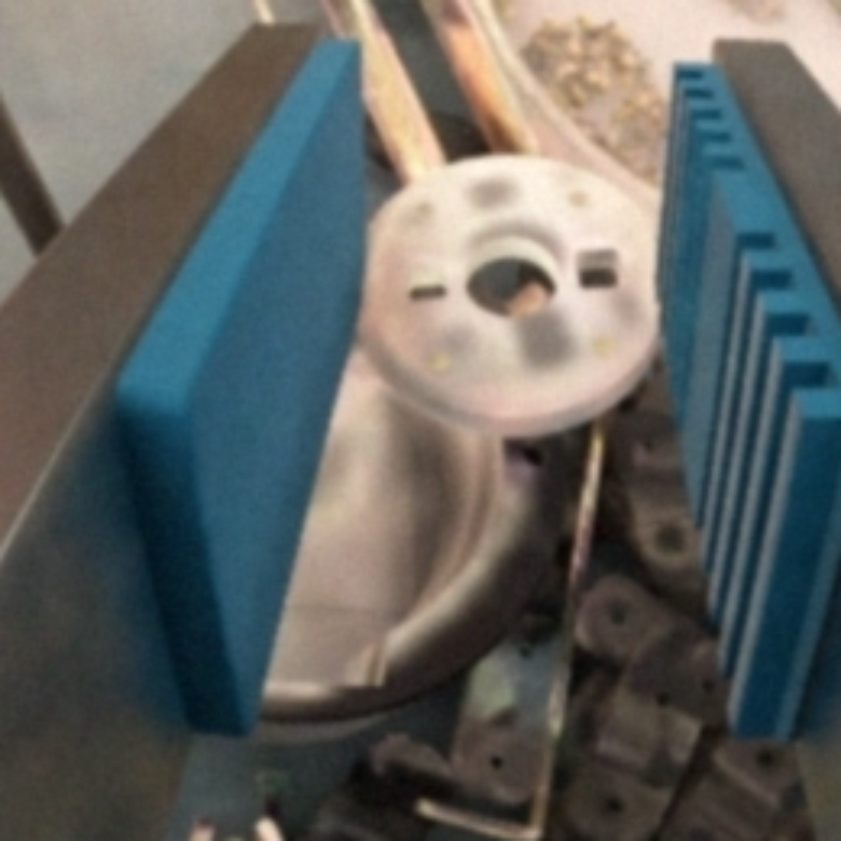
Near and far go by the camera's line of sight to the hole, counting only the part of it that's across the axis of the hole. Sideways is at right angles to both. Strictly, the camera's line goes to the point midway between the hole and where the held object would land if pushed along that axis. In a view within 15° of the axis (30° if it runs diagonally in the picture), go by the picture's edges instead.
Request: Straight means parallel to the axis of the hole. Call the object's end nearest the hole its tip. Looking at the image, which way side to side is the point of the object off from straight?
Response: Right

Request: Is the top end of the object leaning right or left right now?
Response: Left

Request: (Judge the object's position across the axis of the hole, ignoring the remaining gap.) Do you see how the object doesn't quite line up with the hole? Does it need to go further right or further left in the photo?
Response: It needs to go further left.

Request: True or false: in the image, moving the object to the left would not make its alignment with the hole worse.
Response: True

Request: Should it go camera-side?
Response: Yes.

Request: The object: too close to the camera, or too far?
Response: Too far
